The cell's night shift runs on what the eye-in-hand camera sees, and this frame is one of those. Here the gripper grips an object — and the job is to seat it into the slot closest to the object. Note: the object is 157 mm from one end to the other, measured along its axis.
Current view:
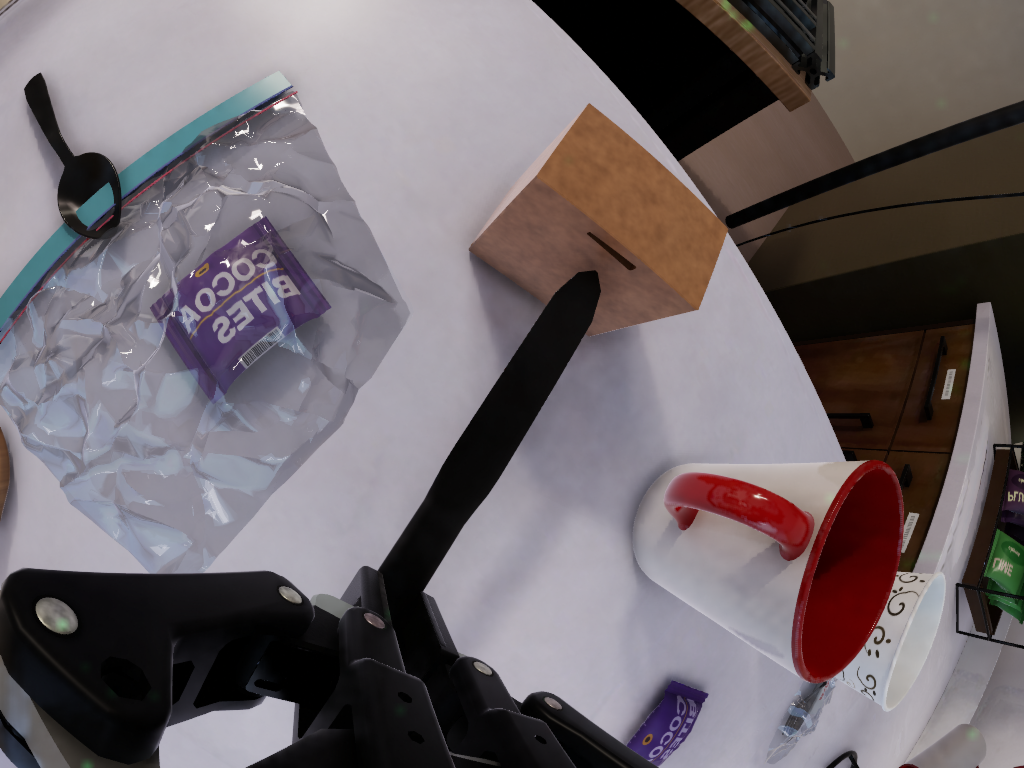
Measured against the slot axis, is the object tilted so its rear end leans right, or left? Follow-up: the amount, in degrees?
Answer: left, 4°
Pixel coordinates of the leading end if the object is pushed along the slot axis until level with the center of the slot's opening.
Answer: (600,264)
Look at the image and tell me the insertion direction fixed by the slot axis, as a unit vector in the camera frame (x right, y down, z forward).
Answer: [0.48, -0.85, 0.22]
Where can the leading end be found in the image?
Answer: (596,271)
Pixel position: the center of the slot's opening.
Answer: (610,251)
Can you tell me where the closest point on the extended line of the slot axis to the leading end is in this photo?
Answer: (606,258)
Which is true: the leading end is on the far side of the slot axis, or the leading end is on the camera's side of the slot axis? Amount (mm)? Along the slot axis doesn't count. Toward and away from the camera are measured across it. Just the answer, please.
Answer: far side, 10 mm
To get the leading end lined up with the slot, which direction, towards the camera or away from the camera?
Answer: towards
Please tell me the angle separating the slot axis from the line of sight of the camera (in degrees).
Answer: 57°
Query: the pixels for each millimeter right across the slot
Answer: 3.2
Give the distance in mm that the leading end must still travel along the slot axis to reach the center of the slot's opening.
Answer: 3 mm
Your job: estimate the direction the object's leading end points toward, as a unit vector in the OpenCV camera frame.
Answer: [0.53, -0.82, 0.20]
